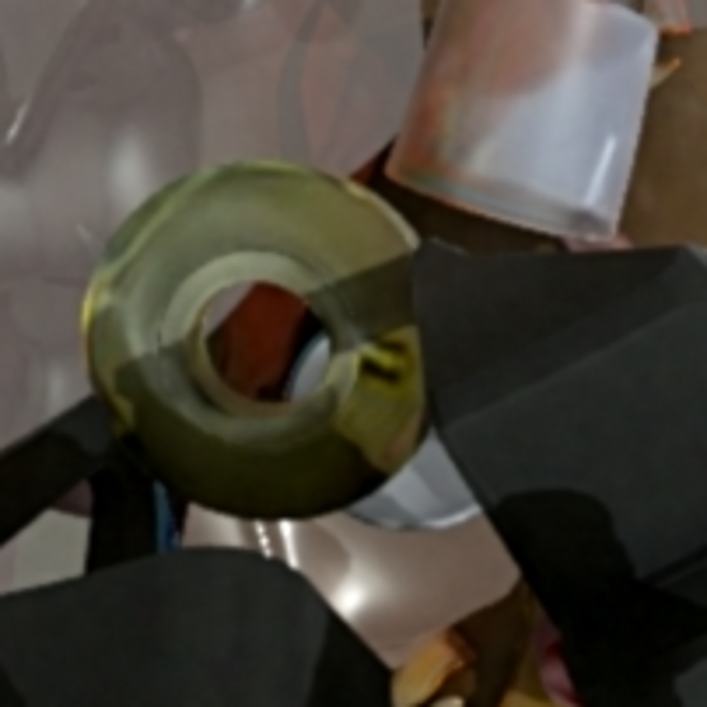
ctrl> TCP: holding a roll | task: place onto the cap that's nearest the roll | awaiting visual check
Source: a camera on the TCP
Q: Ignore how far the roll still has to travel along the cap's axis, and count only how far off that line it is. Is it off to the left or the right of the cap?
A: left
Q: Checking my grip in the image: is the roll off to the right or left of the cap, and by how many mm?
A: Left, 20 mm
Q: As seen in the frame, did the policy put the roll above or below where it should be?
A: Above
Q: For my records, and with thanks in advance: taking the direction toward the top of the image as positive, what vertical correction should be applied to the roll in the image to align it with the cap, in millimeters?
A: -17 mm
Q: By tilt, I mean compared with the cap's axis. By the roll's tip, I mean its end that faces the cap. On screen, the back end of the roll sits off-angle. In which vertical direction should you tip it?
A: Down
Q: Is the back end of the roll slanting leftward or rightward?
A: It slants rightward.
